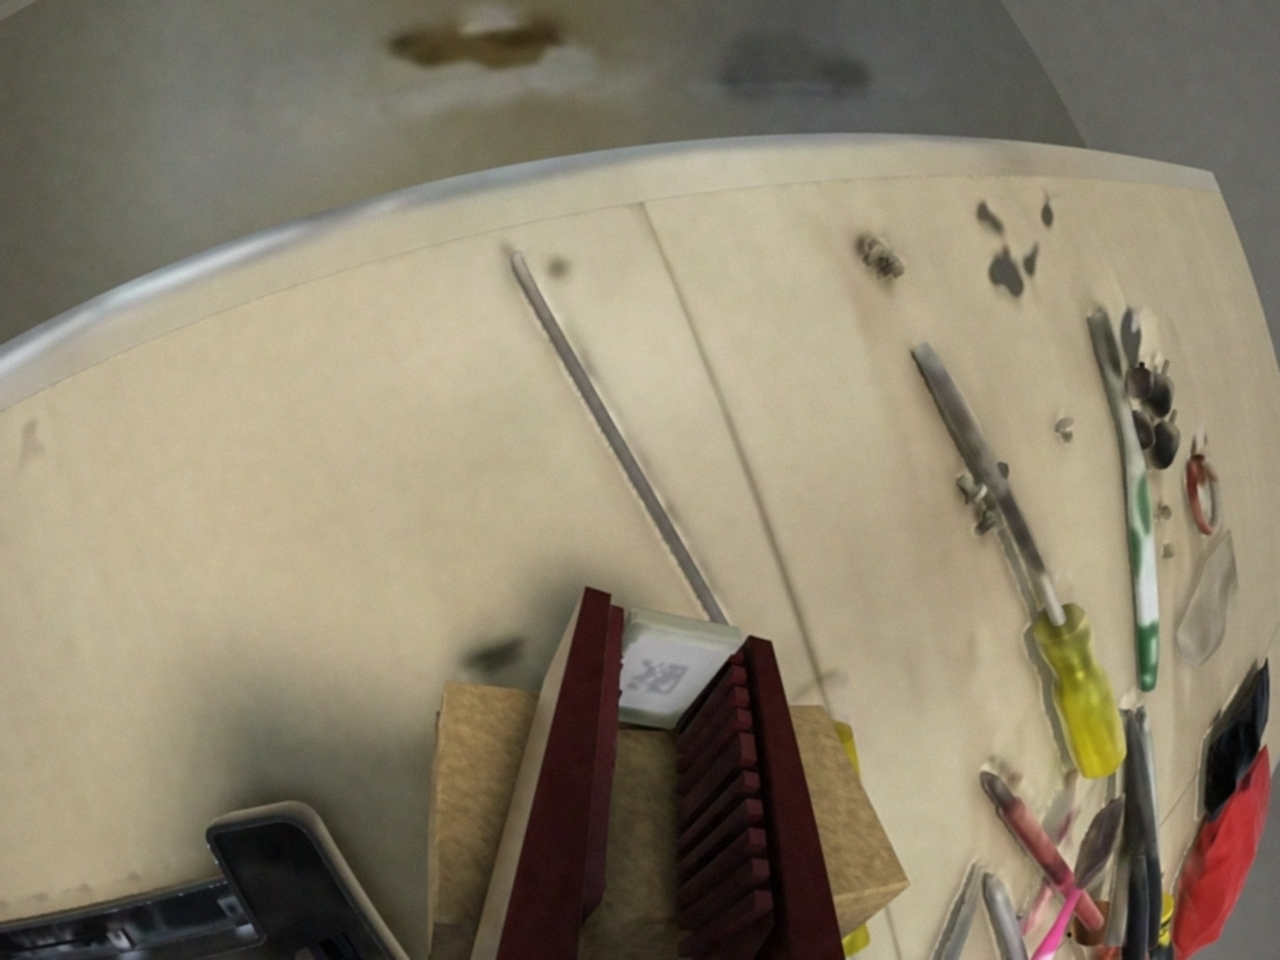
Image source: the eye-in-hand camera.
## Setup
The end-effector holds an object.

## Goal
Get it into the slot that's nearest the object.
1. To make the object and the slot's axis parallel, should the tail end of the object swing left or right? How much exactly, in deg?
Left, 7°
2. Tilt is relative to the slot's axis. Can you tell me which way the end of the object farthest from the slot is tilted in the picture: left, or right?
Right
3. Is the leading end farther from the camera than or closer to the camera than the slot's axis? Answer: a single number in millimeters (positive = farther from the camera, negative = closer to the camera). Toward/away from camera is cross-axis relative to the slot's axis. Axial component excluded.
-0.6
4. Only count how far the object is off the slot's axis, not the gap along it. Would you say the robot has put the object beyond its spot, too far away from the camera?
No
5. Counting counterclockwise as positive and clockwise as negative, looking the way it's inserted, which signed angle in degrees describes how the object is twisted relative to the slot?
-4°
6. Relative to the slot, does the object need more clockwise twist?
No.
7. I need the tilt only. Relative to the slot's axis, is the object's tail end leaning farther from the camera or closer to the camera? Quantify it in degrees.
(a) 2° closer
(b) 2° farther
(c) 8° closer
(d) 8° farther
c
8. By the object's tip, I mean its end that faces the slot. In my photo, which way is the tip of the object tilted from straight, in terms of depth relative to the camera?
Away from the camera
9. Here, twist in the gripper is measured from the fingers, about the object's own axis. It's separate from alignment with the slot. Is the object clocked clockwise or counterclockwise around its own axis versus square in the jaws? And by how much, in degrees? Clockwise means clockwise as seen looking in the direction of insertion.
Counterclockwise, 6°
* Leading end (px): (626, 716)
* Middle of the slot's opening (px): (623, 721)
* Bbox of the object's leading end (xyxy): [577, 700, 673, 730]
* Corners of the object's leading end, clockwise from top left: (577, 700), (671, 715), (673, 730), (577, 715)
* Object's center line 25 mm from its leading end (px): (688, 627)
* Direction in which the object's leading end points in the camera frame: [-0.36, 0.75, 0.56]
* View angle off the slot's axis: 43°
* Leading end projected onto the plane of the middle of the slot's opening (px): (622, 723)
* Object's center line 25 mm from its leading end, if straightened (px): (673, 603)
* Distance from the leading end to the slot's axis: 0.6 mm
